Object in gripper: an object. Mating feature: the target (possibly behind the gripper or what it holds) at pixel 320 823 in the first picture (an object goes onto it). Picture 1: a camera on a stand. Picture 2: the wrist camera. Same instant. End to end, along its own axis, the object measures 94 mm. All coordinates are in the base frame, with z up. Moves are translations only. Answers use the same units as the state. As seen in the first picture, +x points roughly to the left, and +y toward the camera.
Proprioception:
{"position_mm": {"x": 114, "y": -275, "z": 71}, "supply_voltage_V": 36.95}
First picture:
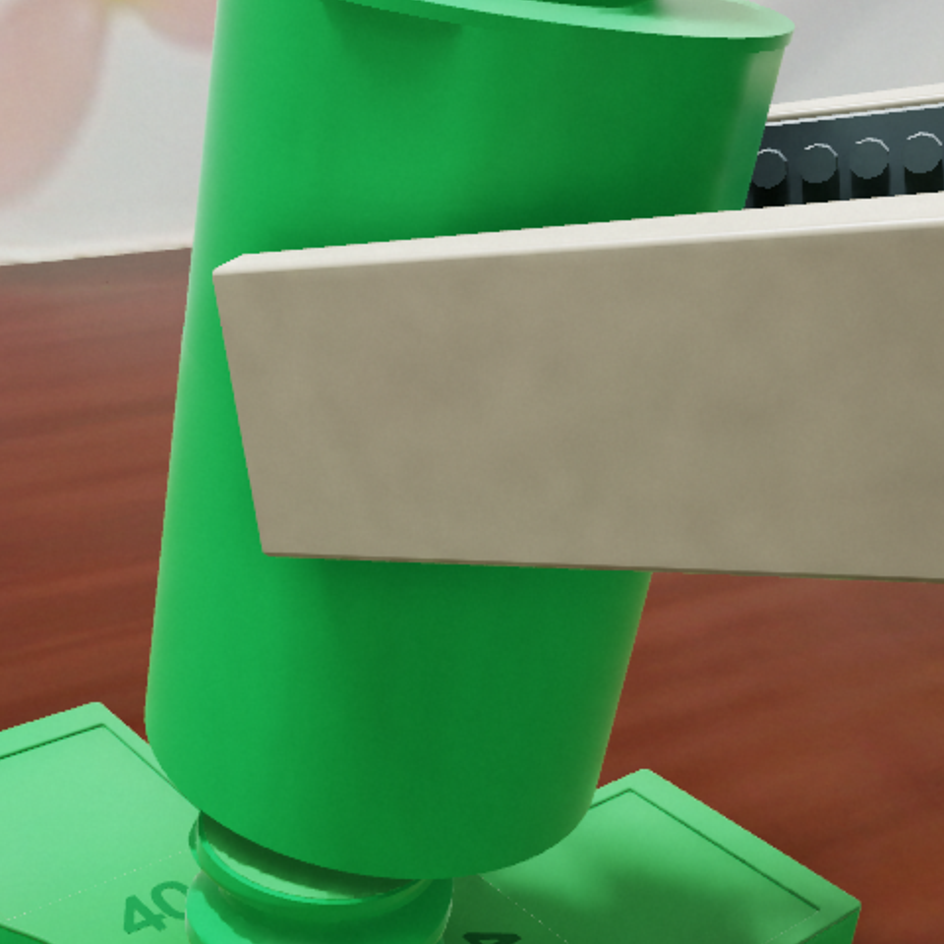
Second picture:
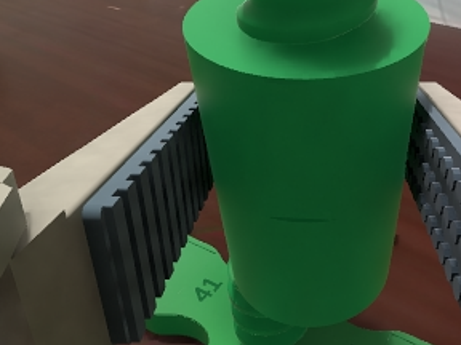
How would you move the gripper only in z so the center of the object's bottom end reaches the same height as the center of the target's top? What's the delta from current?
{"x": 0, "y": 0, "z": -3}

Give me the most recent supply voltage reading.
36.95 V
